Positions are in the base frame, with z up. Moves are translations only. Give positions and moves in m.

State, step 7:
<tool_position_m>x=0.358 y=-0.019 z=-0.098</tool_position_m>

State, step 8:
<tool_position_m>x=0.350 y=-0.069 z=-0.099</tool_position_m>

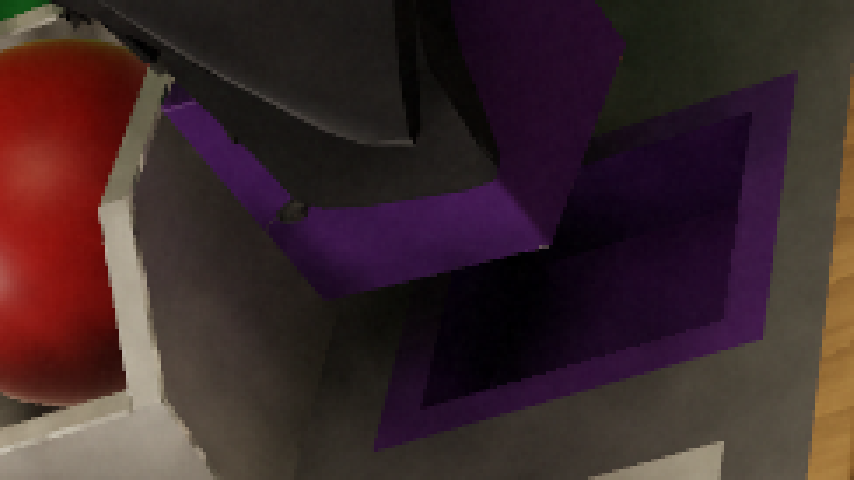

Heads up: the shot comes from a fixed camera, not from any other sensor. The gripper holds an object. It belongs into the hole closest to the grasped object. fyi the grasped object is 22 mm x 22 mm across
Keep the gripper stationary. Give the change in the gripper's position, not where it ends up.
x=0.000 y=0.000 z=0.000

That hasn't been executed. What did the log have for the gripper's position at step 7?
x=0.358 y=-0.019 z=-0.098
